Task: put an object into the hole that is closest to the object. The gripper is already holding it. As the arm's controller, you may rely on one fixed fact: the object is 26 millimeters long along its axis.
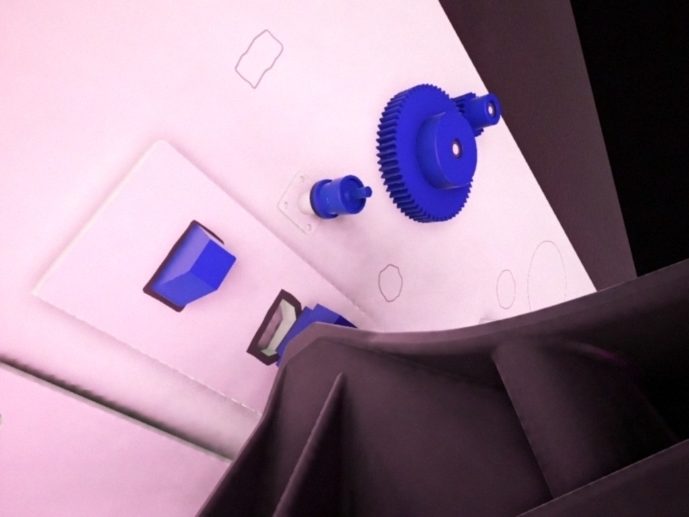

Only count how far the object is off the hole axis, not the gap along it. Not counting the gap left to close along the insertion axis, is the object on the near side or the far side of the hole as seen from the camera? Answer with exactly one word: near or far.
far

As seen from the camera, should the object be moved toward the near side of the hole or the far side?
near

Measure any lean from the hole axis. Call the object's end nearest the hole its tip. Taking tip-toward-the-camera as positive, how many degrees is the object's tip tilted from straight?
-15 degrees

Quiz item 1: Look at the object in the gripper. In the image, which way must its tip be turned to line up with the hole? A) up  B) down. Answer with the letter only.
B

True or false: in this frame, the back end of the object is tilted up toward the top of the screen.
False

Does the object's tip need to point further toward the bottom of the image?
Yes
